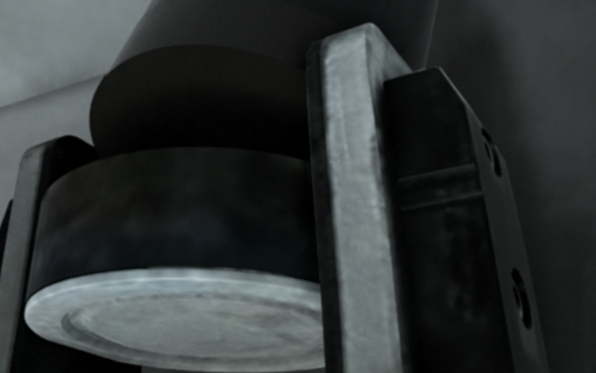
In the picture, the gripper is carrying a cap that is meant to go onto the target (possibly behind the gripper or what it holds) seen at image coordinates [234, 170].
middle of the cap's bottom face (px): [209, 228]
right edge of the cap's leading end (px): [374, 243]
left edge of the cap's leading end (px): [41, 212]
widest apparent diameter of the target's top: 323 px
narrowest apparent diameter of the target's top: 198 px
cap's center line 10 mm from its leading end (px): [207, 310]
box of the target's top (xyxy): [90, 44, 401, 264]
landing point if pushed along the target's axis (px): [231, 174]
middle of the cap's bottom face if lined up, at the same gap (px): [213, 224]
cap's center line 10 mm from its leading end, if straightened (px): [182, 299]
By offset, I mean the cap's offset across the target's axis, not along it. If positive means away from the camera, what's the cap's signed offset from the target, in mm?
+1.0 mm
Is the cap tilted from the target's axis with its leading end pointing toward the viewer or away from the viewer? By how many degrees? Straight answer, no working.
toward, 8.8°
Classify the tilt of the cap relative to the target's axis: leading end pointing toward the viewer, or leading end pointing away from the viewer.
toward
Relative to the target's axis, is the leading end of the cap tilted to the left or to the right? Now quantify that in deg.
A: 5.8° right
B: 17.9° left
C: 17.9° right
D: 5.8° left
B
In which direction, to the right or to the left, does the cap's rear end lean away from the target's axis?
right
